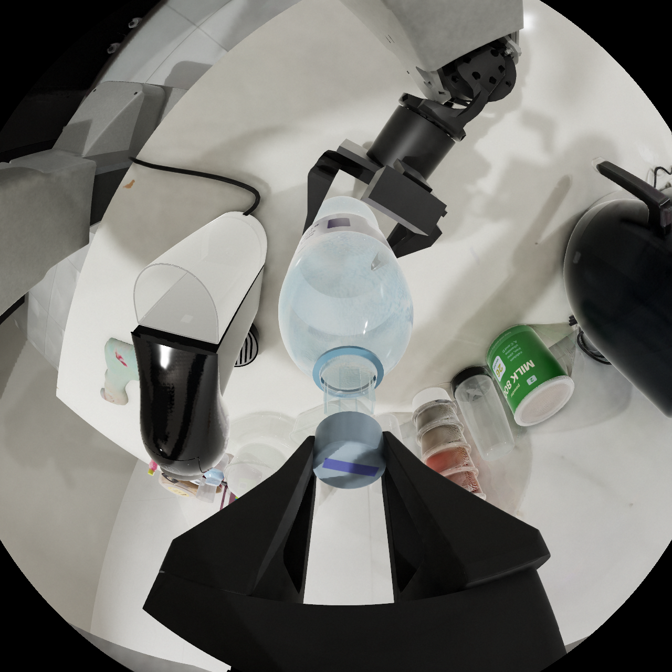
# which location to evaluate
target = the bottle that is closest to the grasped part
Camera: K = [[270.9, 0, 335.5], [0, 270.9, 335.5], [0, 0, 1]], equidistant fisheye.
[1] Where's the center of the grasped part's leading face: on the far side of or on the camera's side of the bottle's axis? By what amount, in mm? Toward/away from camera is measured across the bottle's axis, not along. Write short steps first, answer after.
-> Leading end at [348, 438], bottle at [349, 407]
Gap along the axis ≈ 9.0 mm
Pushed straight on, it lands at [348, 420]
Its miss has a component of 13.1 px away from the camera
Scale that way ≈ 1.37 px/mm
Offset = 13.1 / 1.37 = 9.6 mm
Answer: Far side, 9.6 mm
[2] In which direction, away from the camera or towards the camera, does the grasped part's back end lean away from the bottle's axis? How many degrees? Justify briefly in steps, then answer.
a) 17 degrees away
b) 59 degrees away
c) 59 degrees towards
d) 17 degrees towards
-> Leading end at [348, 438]
10 mm back along its center line: [349, 454]
If it were straight, that would be at [349, 459]
The difference has a component of 3.3 px towards the camera
At about 1.12 px/mm, that's 3.3 / 1.12 = 2.9 mm
Its back end leans asin(2.9 / 10) = 17° that way, so its leading end points away from the camera
Answer: d
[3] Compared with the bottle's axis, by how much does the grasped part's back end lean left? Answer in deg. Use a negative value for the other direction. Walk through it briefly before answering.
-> Leading end at [348, 438]
10 mm back along its center line: [349, 454]
If it were straight, that would be at [349, 459]
The difference has a component of 0.2 px left
At about 2.56 px/mm, that's 0.2 / 2.56 = 0.1 mm
Its back end leans asin(0.1 / 10) = 1° that way, so its leading end points right
Answer: 1
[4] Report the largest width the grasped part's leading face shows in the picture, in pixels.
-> 68 px
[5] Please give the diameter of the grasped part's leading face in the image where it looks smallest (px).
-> 50 px
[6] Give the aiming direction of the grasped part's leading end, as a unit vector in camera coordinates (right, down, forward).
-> [0.03, -0.35, 0.94]
